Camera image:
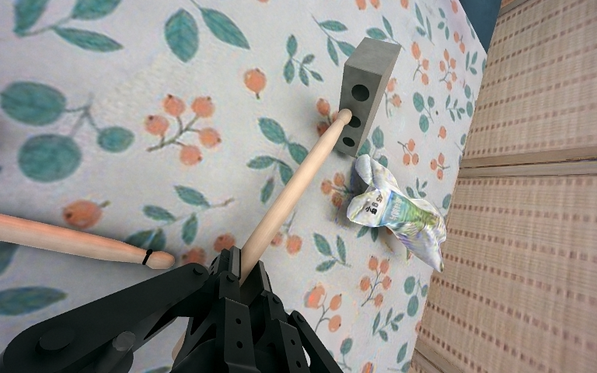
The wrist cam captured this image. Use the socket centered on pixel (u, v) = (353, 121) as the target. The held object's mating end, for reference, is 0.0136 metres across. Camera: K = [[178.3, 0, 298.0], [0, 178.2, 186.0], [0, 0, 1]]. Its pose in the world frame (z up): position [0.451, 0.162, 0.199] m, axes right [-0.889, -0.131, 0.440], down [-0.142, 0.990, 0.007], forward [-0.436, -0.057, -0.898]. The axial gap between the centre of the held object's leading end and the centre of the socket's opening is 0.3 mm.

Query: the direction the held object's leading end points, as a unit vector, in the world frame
[-0.47, -0.88, 0.03]

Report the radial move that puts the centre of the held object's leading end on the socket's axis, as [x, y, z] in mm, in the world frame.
[-11.4, 6.3, -4.0]

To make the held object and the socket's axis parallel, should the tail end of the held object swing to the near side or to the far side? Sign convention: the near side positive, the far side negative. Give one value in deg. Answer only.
2

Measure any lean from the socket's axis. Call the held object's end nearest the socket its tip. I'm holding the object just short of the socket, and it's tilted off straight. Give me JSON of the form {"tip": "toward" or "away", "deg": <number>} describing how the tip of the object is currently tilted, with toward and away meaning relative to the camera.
{"tip": "toward", "deg": 2}

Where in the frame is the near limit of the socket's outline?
(356, 117)

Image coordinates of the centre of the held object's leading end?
(348, 110)

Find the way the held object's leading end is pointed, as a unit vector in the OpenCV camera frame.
[0.55, -0.81, 0.23]

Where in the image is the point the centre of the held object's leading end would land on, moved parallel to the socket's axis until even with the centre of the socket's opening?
(348, 110)

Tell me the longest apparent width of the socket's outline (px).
16 px

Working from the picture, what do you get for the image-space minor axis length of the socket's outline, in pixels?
11 px

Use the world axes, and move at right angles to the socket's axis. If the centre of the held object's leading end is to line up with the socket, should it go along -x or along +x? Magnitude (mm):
-x, 11 mm

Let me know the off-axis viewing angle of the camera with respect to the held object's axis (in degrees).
50 degrees

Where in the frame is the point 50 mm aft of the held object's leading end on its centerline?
(321, 149)

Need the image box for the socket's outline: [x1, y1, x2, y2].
[346, 115, 360, 127]

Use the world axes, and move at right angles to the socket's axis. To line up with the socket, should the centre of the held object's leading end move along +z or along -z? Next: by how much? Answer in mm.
-z, 4 mm

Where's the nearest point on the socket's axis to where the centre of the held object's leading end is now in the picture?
(353, 122)

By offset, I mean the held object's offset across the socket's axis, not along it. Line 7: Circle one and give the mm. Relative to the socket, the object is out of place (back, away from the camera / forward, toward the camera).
Forward, toward the camera, 9 mm
